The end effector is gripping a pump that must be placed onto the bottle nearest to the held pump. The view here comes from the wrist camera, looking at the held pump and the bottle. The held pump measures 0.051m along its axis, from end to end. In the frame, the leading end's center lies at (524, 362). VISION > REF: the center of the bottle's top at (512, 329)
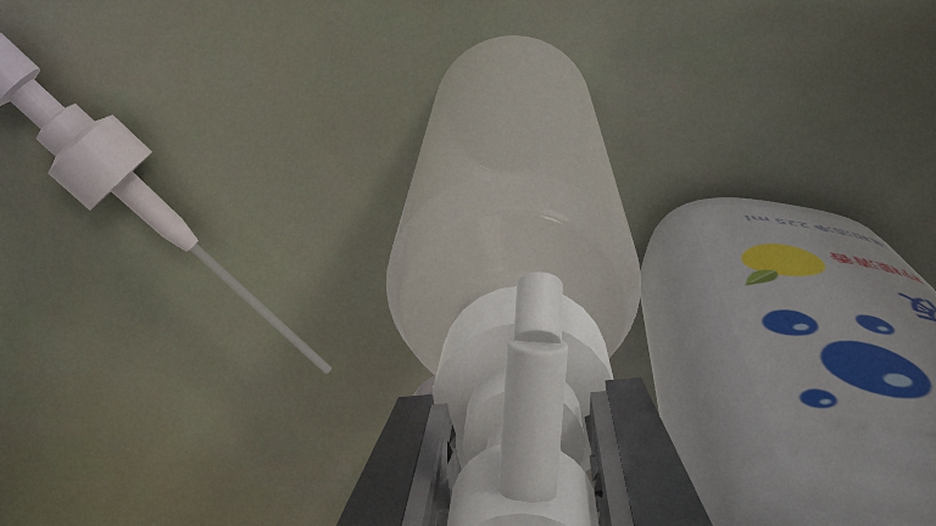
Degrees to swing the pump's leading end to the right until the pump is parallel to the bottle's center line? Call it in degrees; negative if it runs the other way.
-0.5

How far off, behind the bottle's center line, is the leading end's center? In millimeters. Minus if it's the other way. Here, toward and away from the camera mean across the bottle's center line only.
-2

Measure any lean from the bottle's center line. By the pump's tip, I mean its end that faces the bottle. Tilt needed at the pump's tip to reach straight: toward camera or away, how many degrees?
Toward, 12.7°

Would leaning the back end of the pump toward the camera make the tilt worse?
Yes

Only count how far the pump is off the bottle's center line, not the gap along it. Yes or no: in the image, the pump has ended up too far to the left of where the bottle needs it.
No

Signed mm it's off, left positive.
-2 mm

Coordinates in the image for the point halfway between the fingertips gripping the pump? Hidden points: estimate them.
(524, 447)

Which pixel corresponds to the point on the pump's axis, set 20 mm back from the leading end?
(524, 421)

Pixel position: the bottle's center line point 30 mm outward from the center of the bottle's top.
(512, 450)

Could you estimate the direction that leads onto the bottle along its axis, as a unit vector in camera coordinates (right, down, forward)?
[0.05, -0.47, 0.88]

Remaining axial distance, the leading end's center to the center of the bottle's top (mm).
12 mm

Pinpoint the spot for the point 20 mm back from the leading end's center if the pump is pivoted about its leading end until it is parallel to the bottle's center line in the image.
(526, 451)

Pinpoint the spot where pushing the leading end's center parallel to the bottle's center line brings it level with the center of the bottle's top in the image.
(523, 320)
